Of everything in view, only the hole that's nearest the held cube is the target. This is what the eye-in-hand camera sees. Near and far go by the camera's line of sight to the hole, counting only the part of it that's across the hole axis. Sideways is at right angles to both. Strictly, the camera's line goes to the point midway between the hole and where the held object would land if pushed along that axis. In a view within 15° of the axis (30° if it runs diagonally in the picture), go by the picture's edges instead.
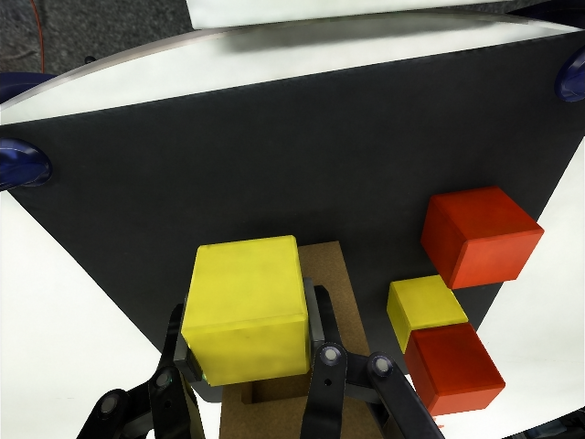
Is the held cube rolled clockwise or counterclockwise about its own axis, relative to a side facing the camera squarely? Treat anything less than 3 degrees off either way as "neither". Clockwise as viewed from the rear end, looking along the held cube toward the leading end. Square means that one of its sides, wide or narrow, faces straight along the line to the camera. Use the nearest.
Clockwise
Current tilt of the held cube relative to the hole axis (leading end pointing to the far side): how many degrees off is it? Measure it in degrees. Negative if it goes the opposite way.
-1
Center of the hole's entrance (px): [286, 350]
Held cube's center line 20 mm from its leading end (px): [253, 313]
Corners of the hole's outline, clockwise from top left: [244, 316], [323, 305], [339, 391], [241, 405]
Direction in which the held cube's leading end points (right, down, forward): [0.06, 0.77, 0.63]
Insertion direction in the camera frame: [0.12, 0.74, 0.66]
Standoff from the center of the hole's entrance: 23 mm
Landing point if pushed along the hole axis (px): [266, 353]
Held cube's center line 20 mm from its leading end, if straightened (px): [251, 314]
